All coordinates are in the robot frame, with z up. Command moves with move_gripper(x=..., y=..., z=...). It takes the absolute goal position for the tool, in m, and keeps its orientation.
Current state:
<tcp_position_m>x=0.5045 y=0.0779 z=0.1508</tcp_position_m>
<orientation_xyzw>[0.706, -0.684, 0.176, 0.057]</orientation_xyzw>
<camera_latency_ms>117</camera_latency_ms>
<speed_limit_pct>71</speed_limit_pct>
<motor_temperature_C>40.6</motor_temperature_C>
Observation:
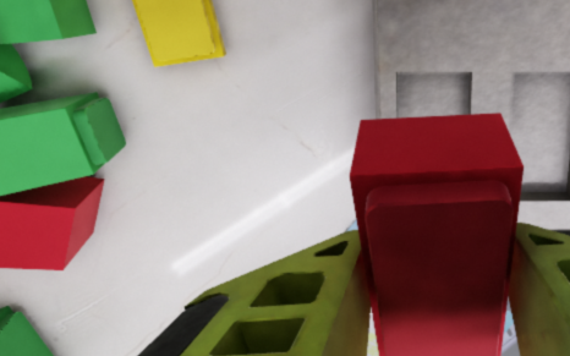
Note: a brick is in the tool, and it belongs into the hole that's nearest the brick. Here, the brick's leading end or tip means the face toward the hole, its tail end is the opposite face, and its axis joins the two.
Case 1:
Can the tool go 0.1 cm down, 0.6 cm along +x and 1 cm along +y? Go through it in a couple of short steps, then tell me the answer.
Now at x=0.5045 y=0.0779 z=0.1508
Move by x=0.0060 y=0.0100 z=-0.0010
x: 0.5045 + 0.0060 = 0.5105
y: 0.0779 + 0.0100 = 0.0879
z: 0.1508 - 0.0010 = 0.1498
So: move_gripper(x=0.5105, y=0.0879, z=0.1498)
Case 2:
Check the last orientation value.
[0.706, -0.684, 0.176, 0.057]
